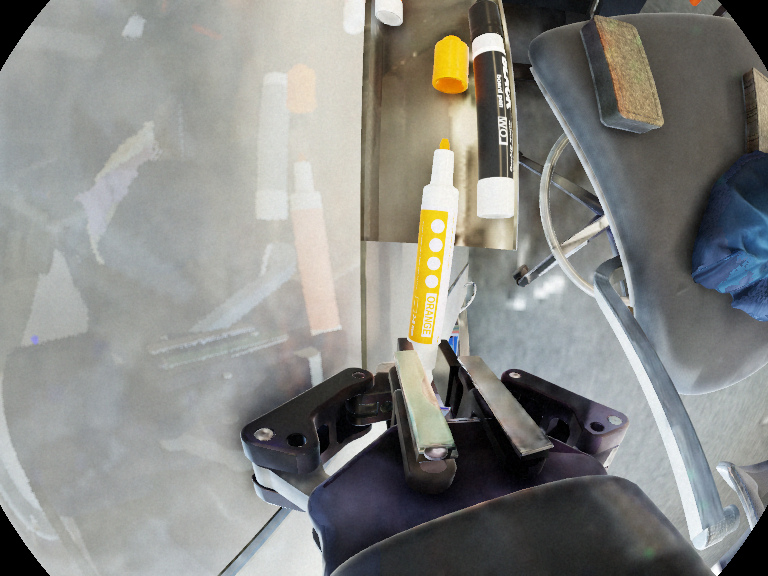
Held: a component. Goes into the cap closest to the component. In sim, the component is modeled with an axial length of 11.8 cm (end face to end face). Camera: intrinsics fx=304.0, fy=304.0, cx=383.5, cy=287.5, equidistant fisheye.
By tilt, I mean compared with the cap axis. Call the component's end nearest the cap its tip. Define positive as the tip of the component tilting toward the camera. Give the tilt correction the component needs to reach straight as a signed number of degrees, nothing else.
-4
